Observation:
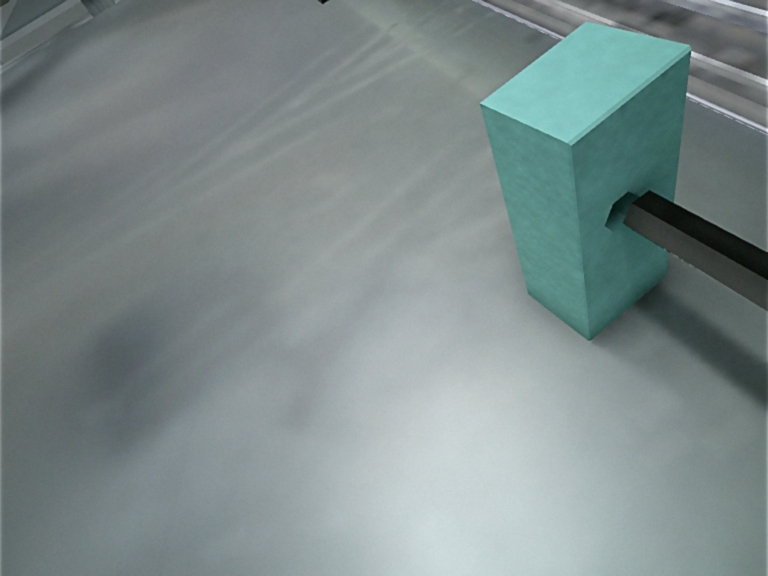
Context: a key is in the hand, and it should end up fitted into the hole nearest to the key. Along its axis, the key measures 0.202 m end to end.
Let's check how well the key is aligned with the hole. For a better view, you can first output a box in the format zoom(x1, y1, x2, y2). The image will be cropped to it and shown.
zoom(518, 90, 768, 340)
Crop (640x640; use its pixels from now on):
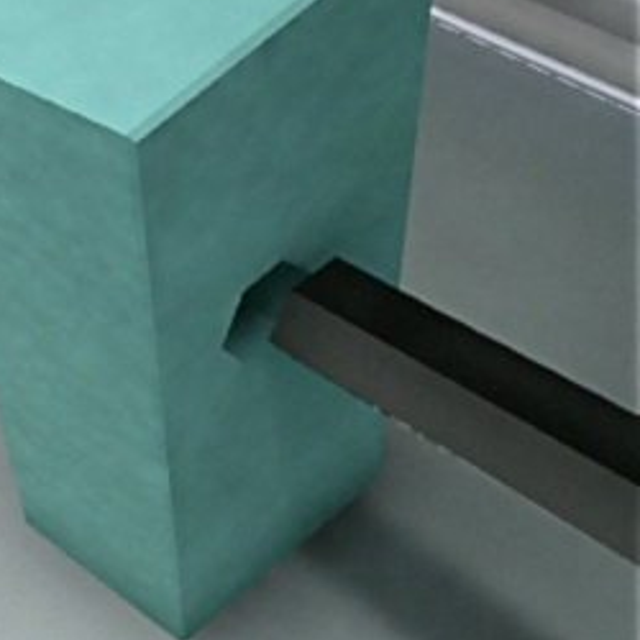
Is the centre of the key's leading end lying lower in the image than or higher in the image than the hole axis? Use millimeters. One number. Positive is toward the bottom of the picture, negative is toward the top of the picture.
-1.7
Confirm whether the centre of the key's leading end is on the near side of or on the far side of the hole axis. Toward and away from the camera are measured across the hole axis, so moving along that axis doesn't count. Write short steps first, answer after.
Leading end at (312, 307), hole at (266, 310)
Gap along the axis ≈ 1.4 mm
Pushed straight in, it lands at (297, 300)
Its miss has a component of 19.8 px to the far side
Scale that way ≈ 5.79 px/mm
Offset = 19.8 / 5.79 = 3.4 mm
So: far side
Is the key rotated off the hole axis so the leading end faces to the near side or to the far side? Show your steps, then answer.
If it were straight, the key would be seen about 65° from end-on
It's seen about 63° from end-on
Its tail end leans 65 - 63 = 2° to the near side, so its leading end points to the far side
So: far side
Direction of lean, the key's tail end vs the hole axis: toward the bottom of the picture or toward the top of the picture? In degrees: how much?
down, 2°
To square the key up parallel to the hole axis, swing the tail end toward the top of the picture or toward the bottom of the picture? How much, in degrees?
up, 2°
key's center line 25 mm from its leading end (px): (619, 482)
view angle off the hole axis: 64°
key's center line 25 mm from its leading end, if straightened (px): (635, 471)
